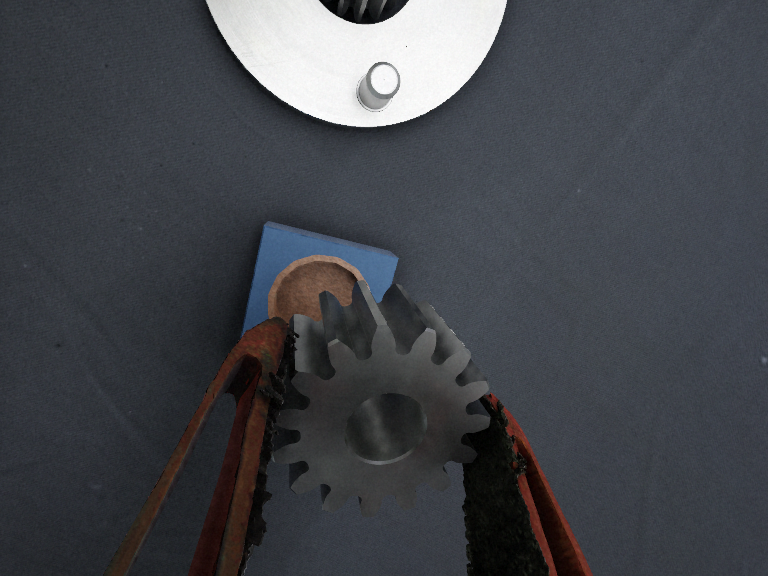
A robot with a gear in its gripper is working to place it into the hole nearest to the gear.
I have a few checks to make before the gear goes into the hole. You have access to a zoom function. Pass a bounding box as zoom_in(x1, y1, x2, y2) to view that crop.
zoom_in(100, 70, 550, 520)
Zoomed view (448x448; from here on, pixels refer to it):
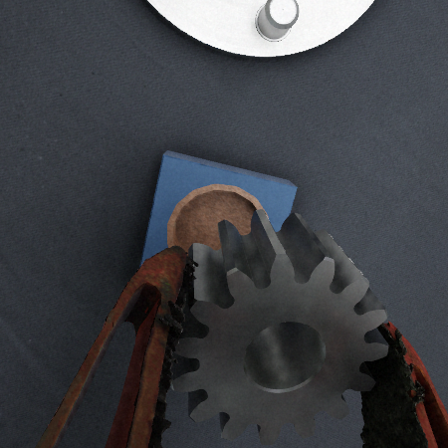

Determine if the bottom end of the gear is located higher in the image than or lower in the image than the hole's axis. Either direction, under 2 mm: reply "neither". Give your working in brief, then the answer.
Leading end at [263, 292], hole at [219, 234]
Gap along the axis ≈ 100.8 mm
Pushed straight in, it lands at [235, 205]
Its miss has a component of 28.9 px up in the image
Scale that way ≈ 2.07 px/mm
Offset = 28.9 / 2.07 = 14.0 mm
So: Higher

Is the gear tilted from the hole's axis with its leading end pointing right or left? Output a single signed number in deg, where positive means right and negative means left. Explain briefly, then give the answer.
Leading end at [263, 292]
20 mm back along its center line: [279, 341]
If it were straight, that would be at [276, 333]
The difference has a component of 3.4 px right
At about 5.03 px/mm, that's 3.4 / 5.03 = 0.7 mm
Its rear end leans asin(0.7 / 20) = 2° that way, so its leading end points left
So: -2

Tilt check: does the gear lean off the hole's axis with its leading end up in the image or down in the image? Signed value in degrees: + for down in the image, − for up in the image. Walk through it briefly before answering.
Leading end at [263, 292]
20 mm back along its center line: [279, 341]
If it were straight, that would be at [276, 333]
The difference has a component of 9.4 px down in the image
At about 4.6 px/mm, that's 9.4 / 4.6 = 2.0 mm
Its rear end leans asin(2.0 / 20) = 6° that way, so its leading end points up in the image
So: -6
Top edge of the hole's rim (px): [218, 189]
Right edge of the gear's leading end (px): [347, 284]
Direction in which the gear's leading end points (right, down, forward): [-0.20, -0.33, 0.92]
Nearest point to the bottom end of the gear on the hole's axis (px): [232, 347]
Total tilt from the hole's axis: 6°
